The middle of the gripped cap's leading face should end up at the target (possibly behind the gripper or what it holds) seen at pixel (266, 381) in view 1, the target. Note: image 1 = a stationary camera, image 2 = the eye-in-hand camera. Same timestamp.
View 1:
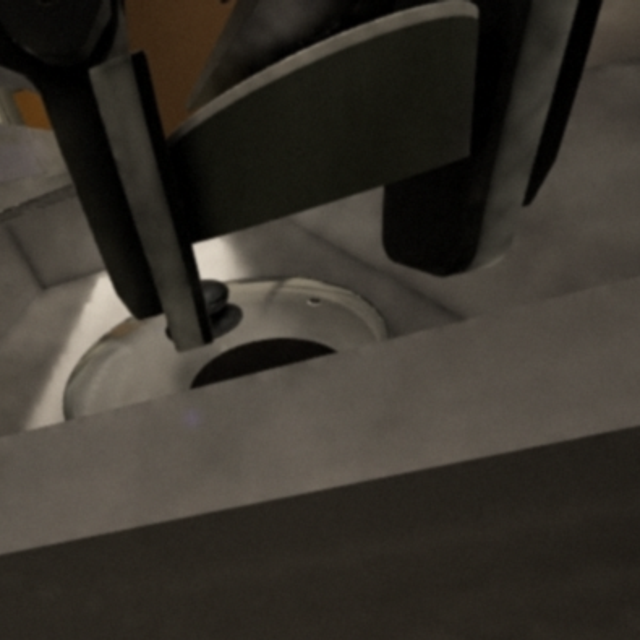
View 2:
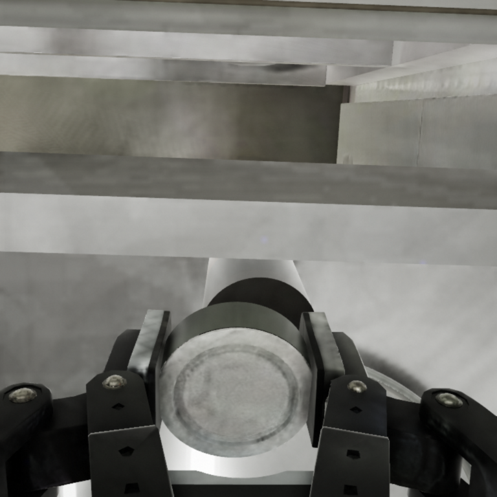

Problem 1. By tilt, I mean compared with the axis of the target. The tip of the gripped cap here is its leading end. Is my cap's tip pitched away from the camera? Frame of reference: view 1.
No.

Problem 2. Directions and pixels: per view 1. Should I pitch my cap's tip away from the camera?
Yes.

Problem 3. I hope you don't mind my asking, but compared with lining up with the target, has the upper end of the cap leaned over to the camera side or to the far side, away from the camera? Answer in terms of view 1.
Far side

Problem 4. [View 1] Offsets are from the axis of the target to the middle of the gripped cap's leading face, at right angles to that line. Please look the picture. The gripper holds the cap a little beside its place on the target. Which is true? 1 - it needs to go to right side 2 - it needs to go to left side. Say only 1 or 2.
2

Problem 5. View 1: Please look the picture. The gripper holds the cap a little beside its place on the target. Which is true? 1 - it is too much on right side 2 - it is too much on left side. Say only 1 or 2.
1

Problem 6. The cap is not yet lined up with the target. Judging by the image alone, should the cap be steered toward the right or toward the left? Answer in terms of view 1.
Toward the left

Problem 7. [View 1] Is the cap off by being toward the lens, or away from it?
Toward the lens, 3.2 mm.

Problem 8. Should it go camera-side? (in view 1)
No.

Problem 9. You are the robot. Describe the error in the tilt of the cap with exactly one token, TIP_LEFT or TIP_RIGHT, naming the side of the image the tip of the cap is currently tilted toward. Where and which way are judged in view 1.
TIP_RIGHT

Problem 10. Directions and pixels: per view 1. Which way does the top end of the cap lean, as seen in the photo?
Left
